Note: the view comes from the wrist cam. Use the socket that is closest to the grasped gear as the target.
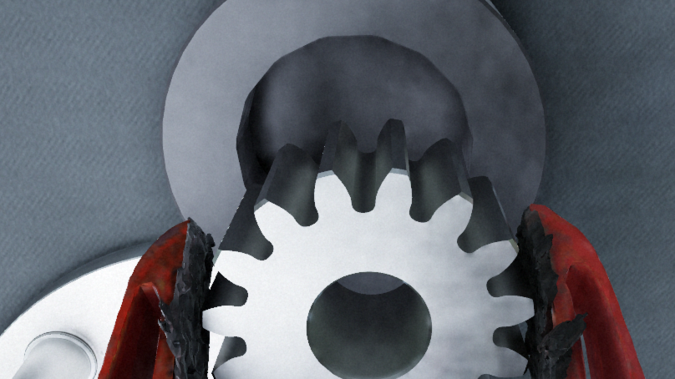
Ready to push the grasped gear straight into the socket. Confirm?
No. Swing the grasped gear's rear end 3.3° away from the camera, pivoting on its leading end. Move the grasped gear 3.8 mm left and 6.3 mm toward the camera. Then push it straight in.
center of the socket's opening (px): (355, 151)
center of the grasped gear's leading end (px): (371, 249)
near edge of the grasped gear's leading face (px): (380, 116)
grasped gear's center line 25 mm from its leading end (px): (369, 328)
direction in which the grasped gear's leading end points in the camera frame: [-0.02, -0.29, 0.96]
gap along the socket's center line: 26.9 mm
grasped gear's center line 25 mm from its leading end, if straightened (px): (368, 338)
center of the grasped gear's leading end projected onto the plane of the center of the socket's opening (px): (373, 184)
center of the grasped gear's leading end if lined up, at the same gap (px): (349, 210)
